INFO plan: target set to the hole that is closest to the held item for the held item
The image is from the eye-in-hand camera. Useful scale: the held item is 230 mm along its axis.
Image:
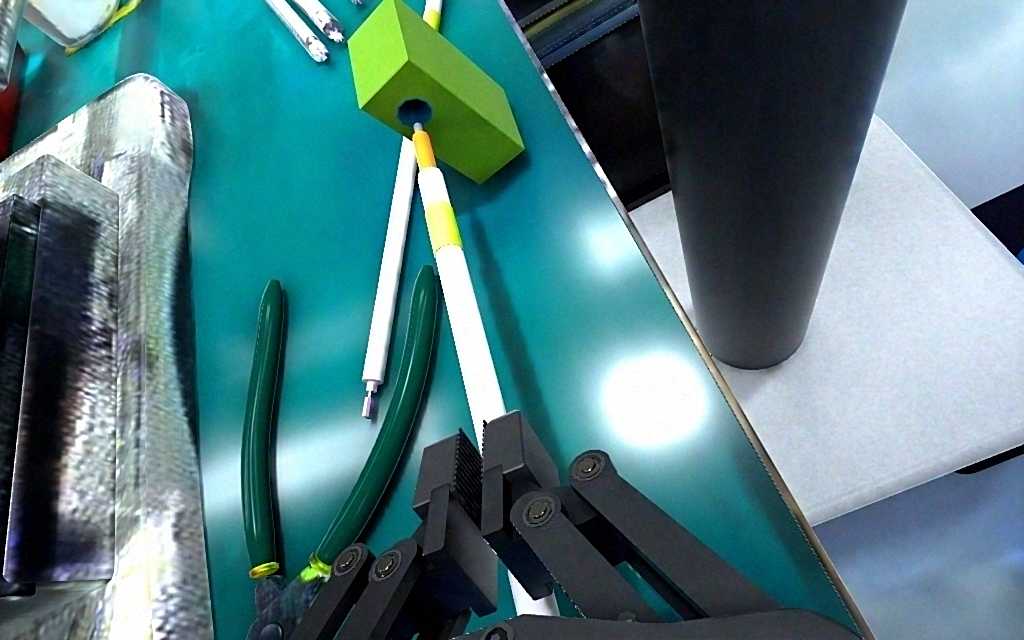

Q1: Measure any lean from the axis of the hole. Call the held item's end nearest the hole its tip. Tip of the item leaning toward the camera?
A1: No

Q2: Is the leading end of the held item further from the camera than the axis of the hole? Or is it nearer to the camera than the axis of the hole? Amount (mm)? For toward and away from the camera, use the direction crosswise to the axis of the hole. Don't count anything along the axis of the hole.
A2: 3.8 mm further

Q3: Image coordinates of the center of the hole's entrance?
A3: (414, 113)

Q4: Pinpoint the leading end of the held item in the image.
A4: (417, 125)

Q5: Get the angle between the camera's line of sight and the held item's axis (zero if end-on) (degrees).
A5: 36

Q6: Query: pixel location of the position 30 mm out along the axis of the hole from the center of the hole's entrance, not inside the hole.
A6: (431, 181)

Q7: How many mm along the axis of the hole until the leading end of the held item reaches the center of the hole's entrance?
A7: 1.5 mm

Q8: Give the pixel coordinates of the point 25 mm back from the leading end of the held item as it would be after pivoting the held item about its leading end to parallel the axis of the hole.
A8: (431, 181)

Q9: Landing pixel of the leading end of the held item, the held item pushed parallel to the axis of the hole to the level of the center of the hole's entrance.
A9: (416, 122)

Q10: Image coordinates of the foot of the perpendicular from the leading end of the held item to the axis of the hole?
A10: (415, 116)

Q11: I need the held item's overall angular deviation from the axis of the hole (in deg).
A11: 6
